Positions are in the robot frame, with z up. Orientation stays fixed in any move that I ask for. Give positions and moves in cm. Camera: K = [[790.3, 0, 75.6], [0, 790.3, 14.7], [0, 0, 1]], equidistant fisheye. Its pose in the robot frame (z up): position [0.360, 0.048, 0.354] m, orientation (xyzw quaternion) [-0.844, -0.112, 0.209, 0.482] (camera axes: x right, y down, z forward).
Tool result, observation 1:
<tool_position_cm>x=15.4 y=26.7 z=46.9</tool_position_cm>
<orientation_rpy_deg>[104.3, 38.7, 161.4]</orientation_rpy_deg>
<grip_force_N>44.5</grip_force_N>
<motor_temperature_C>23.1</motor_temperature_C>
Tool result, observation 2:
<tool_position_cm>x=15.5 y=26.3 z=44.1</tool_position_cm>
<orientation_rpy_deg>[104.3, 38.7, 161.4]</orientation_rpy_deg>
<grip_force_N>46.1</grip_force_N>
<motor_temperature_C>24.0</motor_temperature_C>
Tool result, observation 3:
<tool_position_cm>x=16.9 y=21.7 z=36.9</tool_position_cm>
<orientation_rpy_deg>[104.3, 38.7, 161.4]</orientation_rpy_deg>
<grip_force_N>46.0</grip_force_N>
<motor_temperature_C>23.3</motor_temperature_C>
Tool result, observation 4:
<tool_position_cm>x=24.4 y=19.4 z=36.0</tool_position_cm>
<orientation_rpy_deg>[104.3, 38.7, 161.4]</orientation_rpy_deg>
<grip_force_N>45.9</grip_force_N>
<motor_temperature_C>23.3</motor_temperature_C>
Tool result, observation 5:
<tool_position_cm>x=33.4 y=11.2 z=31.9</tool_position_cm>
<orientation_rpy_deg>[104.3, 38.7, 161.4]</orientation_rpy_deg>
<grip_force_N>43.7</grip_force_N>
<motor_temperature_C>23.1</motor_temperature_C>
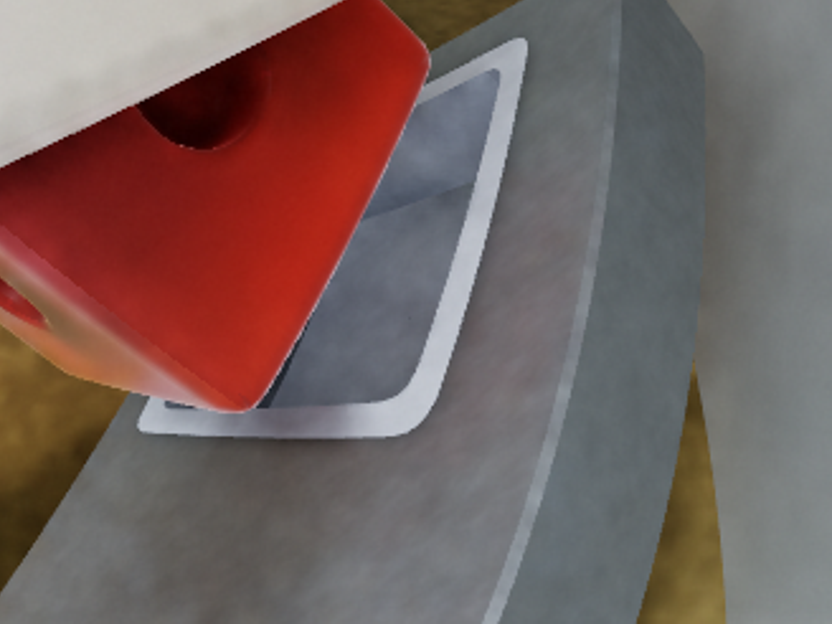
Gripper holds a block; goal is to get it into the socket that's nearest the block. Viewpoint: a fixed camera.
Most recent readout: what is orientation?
[104.3, 38.7, 161.4]
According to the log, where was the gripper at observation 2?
x=15.5 y=26.3 z=44.1
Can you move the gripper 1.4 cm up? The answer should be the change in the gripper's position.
x=0.0 y=0.0 z=1.4
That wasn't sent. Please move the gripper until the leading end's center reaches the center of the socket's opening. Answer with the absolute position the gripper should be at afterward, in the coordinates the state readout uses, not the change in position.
x=33.9 y=12.3 z=30.7
